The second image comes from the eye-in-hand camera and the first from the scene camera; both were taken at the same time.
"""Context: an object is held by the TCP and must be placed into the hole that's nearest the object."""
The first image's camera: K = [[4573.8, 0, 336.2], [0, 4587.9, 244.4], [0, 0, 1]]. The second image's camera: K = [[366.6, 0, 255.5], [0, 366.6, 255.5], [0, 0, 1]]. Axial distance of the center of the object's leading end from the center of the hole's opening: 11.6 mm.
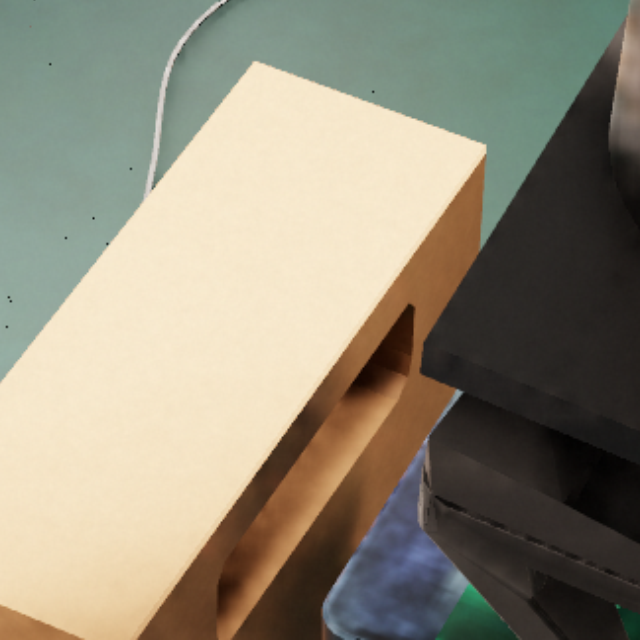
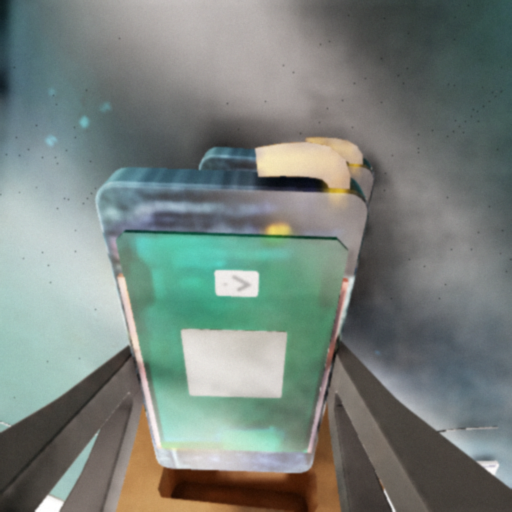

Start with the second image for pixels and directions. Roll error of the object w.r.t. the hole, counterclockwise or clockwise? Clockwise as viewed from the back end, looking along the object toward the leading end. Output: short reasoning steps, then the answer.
Across its leading end, its midline runs from (166, 453) to (304, 458)
Matched to the hole, that would run from (167, 449) to (304, 462)
So it's rolled about 3° counterclockwise
Answer: counterclockwise
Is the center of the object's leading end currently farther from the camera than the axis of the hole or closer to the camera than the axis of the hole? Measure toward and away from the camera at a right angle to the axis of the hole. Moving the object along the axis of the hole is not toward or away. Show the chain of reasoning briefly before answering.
The second image: leading end at (235, 456), hole at (239, 479)
The first image: leading end at (397, 505), hole at (318, 472)
Let g be the gap along the axis, d the offset away from the second image's camera, and s the offset to the right in the second image
s ≈ -1.7 mm
In the second image it looks 7.3 mm out along the axis: 0.41 g + 0.91 d + 0.01 s = 7.3
In the first image it looks 12.0 mm out along the axis: 0.96 g + 0.24 d - 0.17 s = 12.0
Solving: g = 11.5 mm, d = 2.9 mm
Answer: farther
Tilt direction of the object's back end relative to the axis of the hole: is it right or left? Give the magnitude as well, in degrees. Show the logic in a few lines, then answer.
Leading end at (235, 456)
50 mm back along its center line: (235, 369)
If it were straight, that would be at (237, 370)
The difference has a component of 1.9 px left
At about 3.34 px/mm, that's 1.9 / 3.34 = 0.6 mm
Its back end leans asin(0.6 / 50) = 1° that way, so its leading end points right
Answer: left, 1 degree
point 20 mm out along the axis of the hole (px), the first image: (445, 523)
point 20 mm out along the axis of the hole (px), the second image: (240, 452)
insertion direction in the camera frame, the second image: [-0.04, 0.82, 0.57]
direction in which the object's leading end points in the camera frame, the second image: [-0.03, 0.83, 0.56]
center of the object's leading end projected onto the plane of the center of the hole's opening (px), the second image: (235, 471)
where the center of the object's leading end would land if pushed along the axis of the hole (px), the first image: (323, 477)
